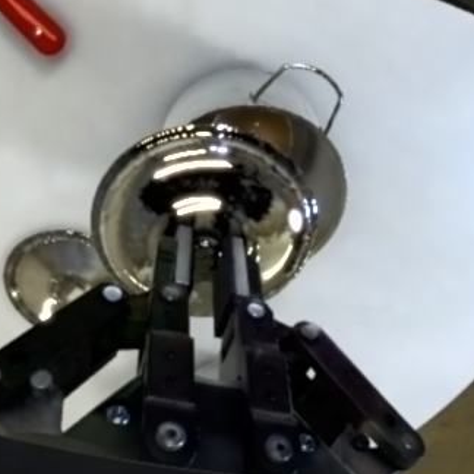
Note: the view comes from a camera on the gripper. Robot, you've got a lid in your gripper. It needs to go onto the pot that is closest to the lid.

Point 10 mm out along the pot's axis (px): x=249, y=211
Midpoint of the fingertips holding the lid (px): x=203, y=250
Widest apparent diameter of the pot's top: 202 px
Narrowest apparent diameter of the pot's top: 174 px
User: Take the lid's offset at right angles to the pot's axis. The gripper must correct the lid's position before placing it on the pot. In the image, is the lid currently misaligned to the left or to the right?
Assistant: To the left
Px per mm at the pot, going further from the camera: 1.9
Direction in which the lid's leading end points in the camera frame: [-0.05, -0.58, 0.81]
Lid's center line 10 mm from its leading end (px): x=203, y=244
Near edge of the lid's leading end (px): x=194, y=124
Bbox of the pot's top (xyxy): [146, 104, 348, 279]
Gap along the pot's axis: 29 mm
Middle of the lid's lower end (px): x=203, y=231
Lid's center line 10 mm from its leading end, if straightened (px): x=203, y=244
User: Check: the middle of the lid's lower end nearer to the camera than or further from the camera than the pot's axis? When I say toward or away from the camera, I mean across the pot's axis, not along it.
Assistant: Nearer
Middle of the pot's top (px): x=248, y=200
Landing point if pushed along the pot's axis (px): x=204, y=197
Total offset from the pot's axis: 21 mm
